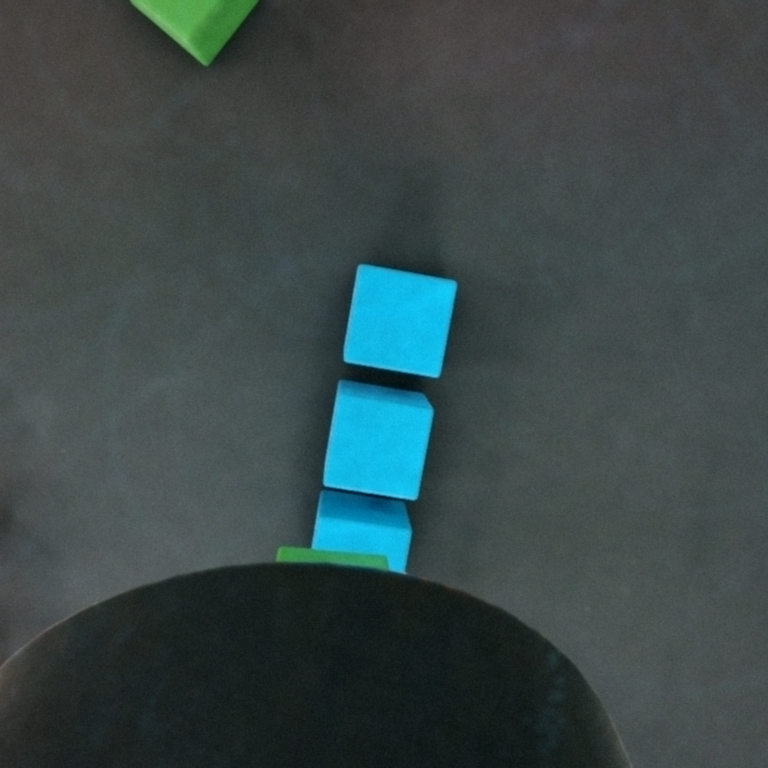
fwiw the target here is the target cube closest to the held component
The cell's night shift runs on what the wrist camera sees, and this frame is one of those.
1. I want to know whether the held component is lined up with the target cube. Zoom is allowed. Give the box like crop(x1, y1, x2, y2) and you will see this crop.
crop(210, 480, 470, 740)
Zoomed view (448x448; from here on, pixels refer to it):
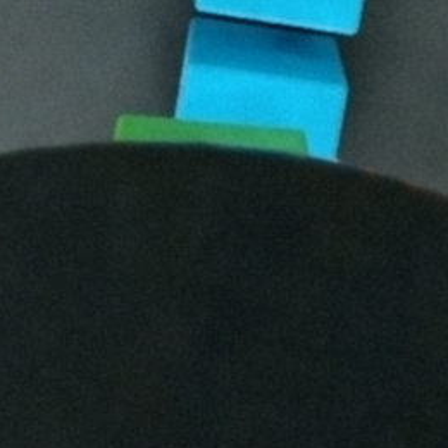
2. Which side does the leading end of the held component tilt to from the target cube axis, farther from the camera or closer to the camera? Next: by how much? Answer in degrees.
Farther, 1 deg
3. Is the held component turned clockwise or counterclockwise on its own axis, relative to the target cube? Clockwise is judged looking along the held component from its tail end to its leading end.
Counterclockwise
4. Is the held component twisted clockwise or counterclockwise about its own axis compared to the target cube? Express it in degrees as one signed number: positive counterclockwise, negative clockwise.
4
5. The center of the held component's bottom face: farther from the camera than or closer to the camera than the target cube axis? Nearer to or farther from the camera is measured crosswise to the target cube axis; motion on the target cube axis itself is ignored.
Closer
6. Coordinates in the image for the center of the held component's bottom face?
(204,208)
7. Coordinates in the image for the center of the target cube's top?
(255,150)
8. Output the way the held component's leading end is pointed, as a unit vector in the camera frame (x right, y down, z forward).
[-0.05, -0.13, 0.99]
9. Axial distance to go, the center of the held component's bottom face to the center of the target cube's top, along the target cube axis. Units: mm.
30.5 mm
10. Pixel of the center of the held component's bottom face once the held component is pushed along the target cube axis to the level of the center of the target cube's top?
(207,138)
